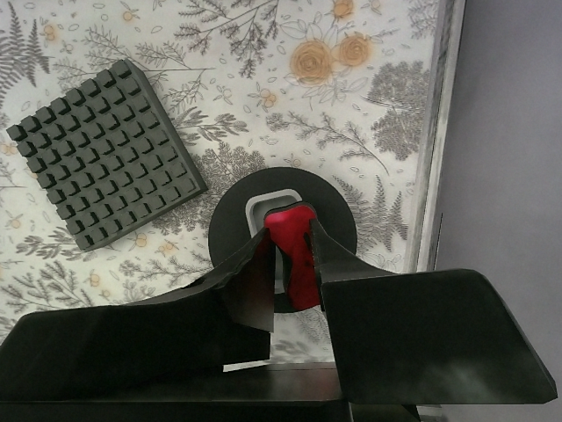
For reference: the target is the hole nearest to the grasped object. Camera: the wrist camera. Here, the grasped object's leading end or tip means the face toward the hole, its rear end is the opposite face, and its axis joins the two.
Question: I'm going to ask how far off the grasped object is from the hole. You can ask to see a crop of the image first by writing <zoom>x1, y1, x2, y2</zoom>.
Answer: <zoom>220, 160, 410, 350</zoom>
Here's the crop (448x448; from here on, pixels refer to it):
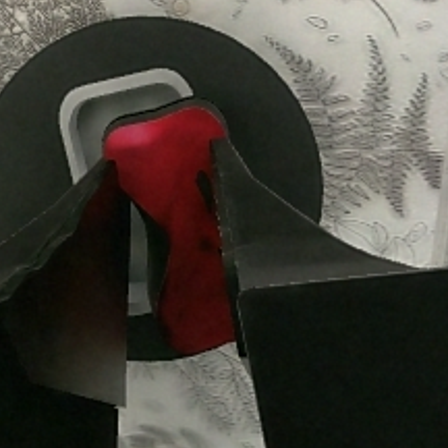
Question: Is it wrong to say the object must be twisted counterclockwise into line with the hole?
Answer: Yes
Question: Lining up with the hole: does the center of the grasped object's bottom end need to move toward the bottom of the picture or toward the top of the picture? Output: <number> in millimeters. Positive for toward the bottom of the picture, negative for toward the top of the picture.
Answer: -3
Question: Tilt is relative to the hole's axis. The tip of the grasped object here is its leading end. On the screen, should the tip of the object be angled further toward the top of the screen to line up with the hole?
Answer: No
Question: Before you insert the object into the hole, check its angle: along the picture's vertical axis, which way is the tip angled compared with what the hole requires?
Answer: Up
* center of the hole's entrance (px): [145, 195]
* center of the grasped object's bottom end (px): [185, 210]
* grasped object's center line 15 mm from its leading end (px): [188, 227]
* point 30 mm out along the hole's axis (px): [144, 220]
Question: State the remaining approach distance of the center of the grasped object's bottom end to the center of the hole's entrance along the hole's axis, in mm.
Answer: Hard to tell from nearly end-on: roughly 4 to 22 mm. A side view would help.
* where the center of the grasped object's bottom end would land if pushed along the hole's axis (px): [183, 203]
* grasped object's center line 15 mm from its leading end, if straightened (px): [188, 223]
